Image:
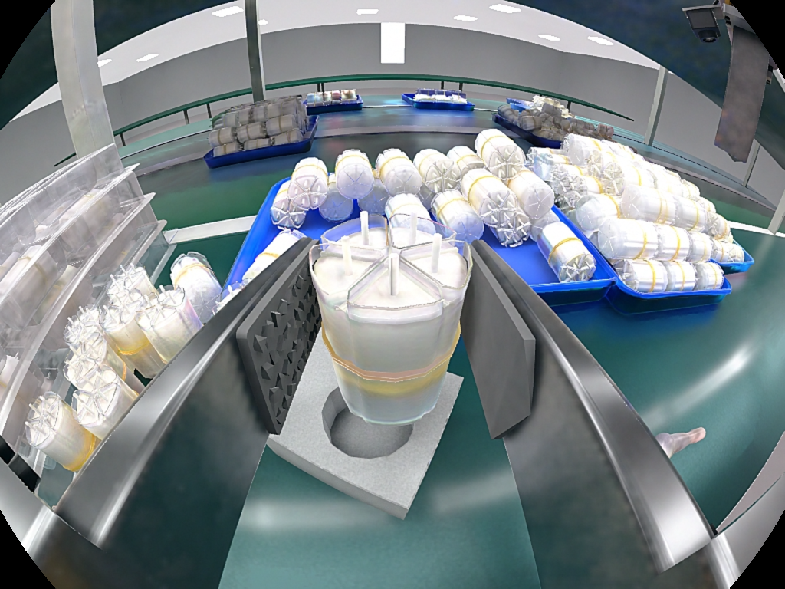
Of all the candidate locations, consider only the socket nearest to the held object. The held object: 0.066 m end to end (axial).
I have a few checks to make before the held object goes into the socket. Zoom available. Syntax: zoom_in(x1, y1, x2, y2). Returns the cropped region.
zoom_in(190, 169, 610, 589)
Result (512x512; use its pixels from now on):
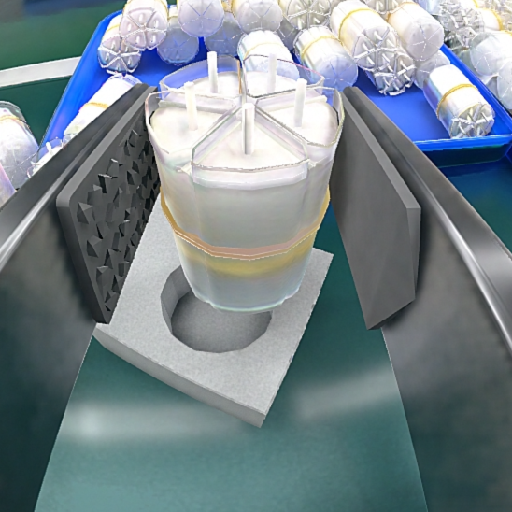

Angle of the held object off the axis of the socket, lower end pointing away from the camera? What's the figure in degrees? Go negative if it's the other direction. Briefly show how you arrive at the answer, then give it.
If it were straight, the held object would be seen about 31° from end-on
It's seen about 31° from end-on
Its back end leans 31 - 31 = 0°
So: 0

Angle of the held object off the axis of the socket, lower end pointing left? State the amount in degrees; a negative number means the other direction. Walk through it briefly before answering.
Lower end at (244, 261)
50 mm back along its center line: (244, 135)
If it were straight, that would be at (245, 137)
The difference has a component of 0.4 px left
At about 4.74 px/mm, that's 0.4 / 4.74 = 0.1 mm
Its back end leans asin(0.1 / 50) = 0° that way
So: 0

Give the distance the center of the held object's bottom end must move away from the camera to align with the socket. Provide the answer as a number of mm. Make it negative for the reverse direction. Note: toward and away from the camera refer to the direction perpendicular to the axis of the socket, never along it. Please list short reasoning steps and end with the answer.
Lower end at (244, 261), socket at (217, 299)
Gap along the axis ≈ 23.4 mm
Pushed straight in, it lands at (244, 294)
Its miss has a component of 3.8 px away from the camera
Scale that way ≈ 2.46 px/mm
Offset = 3.8 / 2.46 = 1.5 mm
So: -1.5
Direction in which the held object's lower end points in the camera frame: [0.00, 0.74, 0.67]
